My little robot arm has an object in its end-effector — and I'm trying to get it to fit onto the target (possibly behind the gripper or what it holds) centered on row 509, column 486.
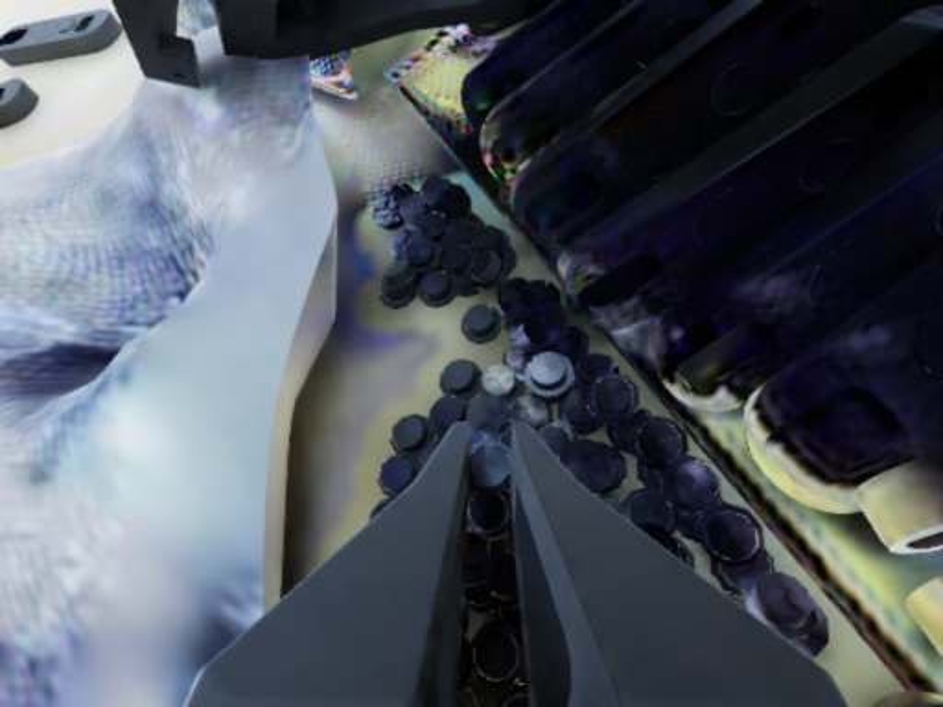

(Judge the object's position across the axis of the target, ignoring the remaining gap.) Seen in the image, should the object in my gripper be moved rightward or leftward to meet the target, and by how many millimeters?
Leftward, 1.9 mm
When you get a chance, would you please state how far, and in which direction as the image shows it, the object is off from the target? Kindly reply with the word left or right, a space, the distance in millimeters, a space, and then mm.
right 1.9 mm
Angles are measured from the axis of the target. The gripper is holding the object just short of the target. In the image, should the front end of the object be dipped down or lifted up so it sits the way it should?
down
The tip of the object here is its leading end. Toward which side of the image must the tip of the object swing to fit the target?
Right
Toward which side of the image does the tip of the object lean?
Left
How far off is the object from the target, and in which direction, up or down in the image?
8.8 mm up
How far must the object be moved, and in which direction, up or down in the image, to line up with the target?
8.8 mm down
